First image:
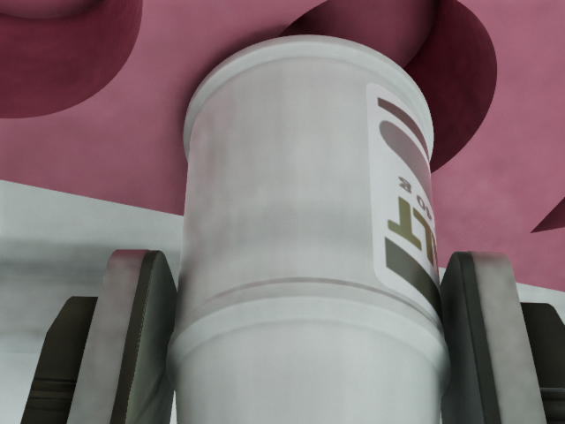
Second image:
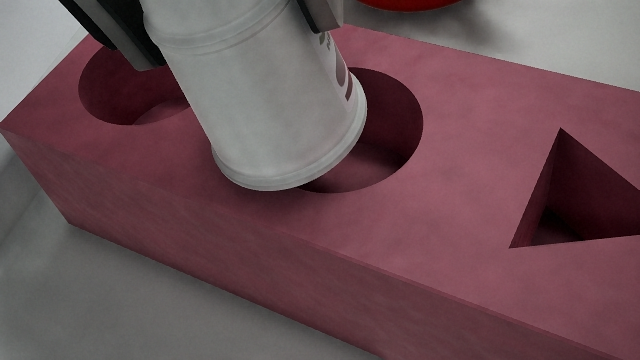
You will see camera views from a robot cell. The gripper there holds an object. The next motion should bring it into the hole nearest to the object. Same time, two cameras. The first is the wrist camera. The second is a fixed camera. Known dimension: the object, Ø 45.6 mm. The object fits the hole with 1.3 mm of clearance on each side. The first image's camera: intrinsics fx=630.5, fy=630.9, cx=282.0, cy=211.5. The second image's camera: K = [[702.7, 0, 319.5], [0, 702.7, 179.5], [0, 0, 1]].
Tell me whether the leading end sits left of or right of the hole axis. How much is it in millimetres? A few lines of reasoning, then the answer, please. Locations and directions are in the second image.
Leading end at (289, 125), hole at (338, 125)
Gap along the axis ≈ 4.8 mm
Pushed straight in, it lands at (292, 136)
Its miss has a component of 47.4 px left
Scale that way ≈ 3.5 px/mm
Offset = 47.4 / 3.5 = 13.5 mm
So: 13.5 mm left

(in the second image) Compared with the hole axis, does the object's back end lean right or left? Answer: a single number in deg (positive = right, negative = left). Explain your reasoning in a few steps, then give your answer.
Leading end at (289, 125)
30 mm back along its center line: (247, 47)
If it were straight, that would be at (267, 43)
The difference has a component of 21.0 px left
At about 4.04 px/mm, that's 21.0 / 4.04 = 5.2 mm
Its back end leans asin(5.2 / 30) = 10° that way, so its leading end points right
So: -10
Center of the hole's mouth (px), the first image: (371, 106)
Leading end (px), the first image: (307, 142)
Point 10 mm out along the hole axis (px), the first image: (384, 139)
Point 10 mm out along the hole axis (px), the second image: (333, 101)
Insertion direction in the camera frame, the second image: [0.14, 0.61, 0.78]
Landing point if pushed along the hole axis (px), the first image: (303, 126)

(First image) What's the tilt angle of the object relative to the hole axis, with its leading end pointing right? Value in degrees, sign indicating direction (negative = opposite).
10
